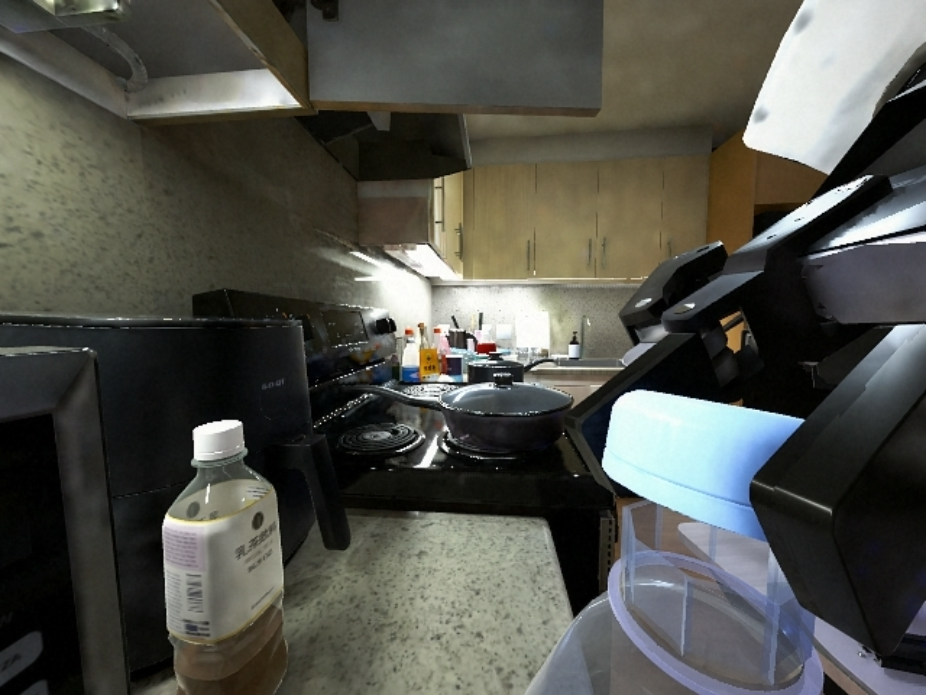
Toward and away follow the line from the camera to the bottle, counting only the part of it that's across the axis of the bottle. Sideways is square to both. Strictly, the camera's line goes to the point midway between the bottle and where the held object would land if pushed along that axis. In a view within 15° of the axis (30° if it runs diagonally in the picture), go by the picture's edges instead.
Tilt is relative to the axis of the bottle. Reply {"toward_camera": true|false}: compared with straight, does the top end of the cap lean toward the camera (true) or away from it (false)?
{"toward_camera": false}
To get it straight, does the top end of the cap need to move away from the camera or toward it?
Toward
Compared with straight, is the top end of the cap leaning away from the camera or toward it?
Away
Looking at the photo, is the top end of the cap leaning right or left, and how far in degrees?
Right, 5°
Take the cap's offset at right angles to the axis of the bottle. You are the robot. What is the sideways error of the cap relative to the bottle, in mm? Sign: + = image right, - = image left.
-0.9 mm
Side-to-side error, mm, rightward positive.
-0.9 mm
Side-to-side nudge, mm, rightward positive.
0.9 mm
